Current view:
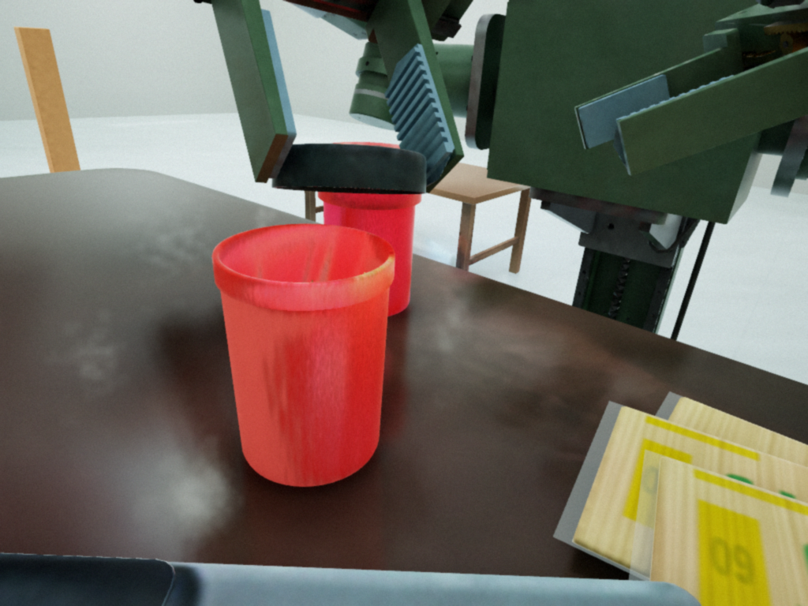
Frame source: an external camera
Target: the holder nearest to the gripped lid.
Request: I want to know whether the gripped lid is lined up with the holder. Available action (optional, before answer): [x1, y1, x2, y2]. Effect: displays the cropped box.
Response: [200, 10, 640, 450]
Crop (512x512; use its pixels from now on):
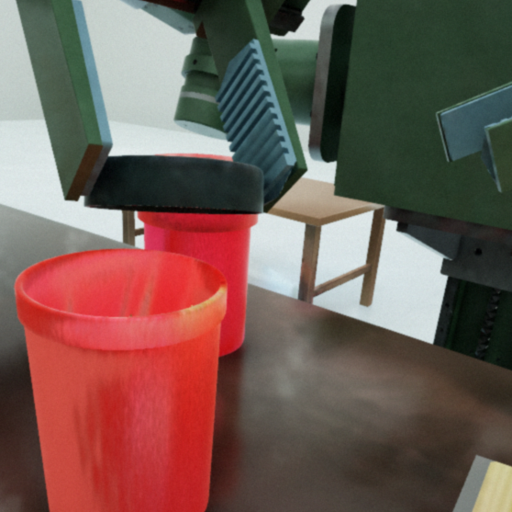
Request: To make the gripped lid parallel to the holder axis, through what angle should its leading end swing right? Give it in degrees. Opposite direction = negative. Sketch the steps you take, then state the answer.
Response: Leading end at (175, 210)
10 mm back along its center line: (175, 175)
If it were straight, that would be at (175, 175)
The difference has a component of 0.5 px right
At about 3.45 px/mm, that's 0.5 / 3.45 = 0.1 mm
Its top leans asin(0.1 / 10) = 1° that way, so its leading end points left
=> 1
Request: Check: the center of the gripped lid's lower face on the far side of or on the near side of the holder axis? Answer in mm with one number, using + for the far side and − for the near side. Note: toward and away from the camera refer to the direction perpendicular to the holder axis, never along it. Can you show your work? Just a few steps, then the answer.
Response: Leading end at (175, 210), holder at (124, 278)
Gap along the axis ≈ 8.4 mm
Pushed straight on, it lands at (174, 238)
Its miss has a component of 40.4 px to the far side
Scale that way ≈ 1.11 px/mm
Offset = 40.4 / 1.11 = 36.4 mm
=> 36.4
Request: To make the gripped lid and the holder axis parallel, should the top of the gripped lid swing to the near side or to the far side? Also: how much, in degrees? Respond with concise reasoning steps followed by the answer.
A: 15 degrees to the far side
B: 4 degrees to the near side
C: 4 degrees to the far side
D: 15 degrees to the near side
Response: If it were straight, the gripped lid would be seen about 77° from end-on
It's seen about 92° from end-on
Its top leans 92 - 77 = 15° to the far side, so its leading end points to the near side
=> D
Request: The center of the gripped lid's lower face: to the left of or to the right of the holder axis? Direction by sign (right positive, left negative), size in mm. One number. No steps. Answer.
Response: 13.6
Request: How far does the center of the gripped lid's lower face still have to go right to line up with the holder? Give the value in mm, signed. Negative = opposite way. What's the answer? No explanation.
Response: -13.6
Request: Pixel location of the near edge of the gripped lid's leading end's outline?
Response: (179, 206)
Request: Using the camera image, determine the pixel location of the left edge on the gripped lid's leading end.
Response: (84, 206)
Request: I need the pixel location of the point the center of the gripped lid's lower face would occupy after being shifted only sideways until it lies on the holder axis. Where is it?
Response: (123, 244)
